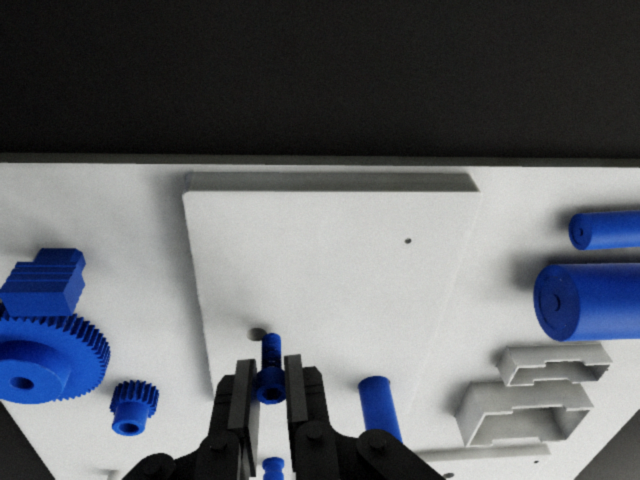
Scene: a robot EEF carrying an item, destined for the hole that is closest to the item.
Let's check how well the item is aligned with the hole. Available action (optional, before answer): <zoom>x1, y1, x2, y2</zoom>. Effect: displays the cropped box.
<zoom>210, 300, 330, 420</zoom>
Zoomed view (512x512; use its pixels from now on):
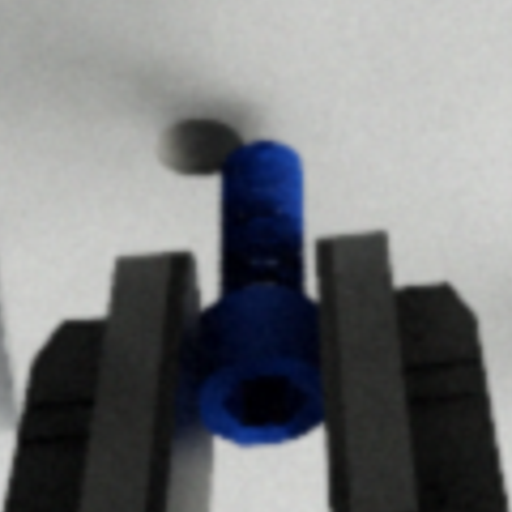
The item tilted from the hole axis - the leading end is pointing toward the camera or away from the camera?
Away
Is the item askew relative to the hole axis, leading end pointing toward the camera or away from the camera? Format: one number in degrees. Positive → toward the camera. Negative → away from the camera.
-5.2
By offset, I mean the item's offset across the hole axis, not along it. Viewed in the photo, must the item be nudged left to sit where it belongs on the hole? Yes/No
Yes
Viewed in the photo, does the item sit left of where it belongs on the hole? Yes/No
No
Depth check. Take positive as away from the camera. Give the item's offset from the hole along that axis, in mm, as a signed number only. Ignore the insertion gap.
-2.2
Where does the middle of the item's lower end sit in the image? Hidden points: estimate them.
[261, 167]
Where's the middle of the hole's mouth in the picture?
[198, 149]
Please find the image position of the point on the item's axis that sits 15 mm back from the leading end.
[262, 285]
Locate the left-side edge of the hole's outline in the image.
[153, 149]
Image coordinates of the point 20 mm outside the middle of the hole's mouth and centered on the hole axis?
[194, 316]
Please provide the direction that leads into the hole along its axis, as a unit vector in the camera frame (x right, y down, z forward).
[-0.09, -0.64, 0.77]
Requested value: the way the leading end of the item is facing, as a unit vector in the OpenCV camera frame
[-0.10, -0.56, 0.82]
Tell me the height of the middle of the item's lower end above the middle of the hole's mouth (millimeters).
4.3 mm
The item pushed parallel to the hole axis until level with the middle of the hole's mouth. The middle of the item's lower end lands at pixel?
[261, 134]
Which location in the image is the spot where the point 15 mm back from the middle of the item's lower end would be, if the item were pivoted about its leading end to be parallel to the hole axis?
[262, 294]
